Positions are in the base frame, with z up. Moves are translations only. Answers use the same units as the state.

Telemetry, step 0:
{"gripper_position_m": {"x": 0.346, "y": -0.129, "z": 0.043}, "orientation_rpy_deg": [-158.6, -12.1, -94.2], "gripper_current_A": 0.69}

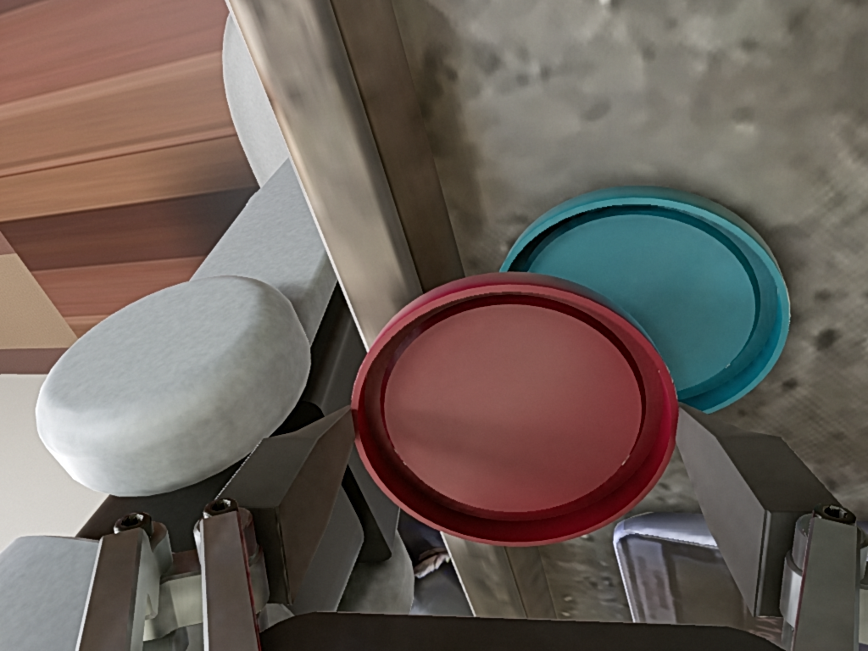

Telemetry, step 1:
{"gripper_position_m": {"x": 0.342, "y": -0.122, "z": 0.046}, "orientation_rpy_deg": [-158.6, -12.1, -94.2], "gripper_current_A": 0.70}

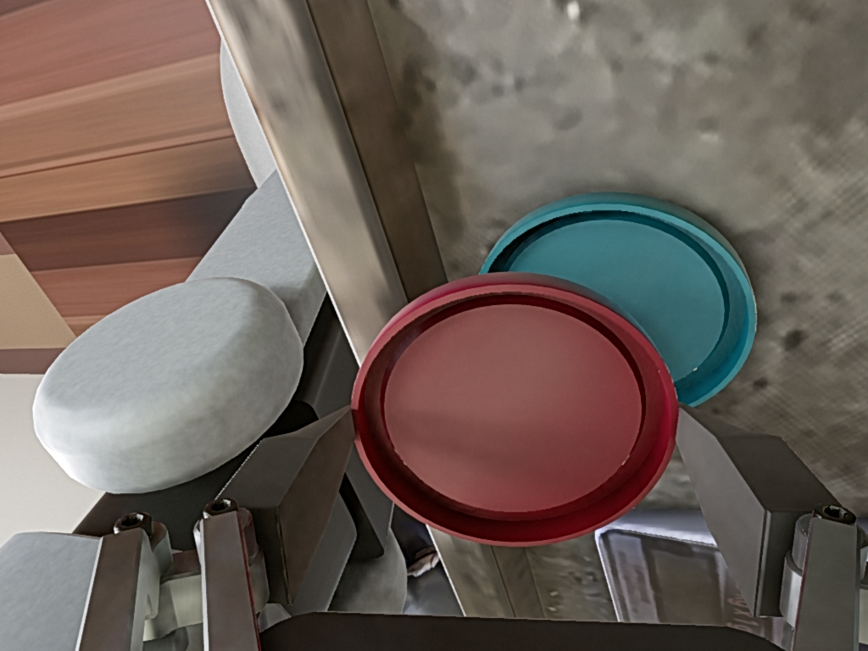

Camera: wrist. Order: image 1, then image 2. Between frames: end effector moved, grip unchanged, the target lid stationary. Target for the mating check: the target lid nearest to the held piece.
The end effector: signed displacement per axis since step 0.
{"x": -0.004, "y": 0.007, "z": 0.003}
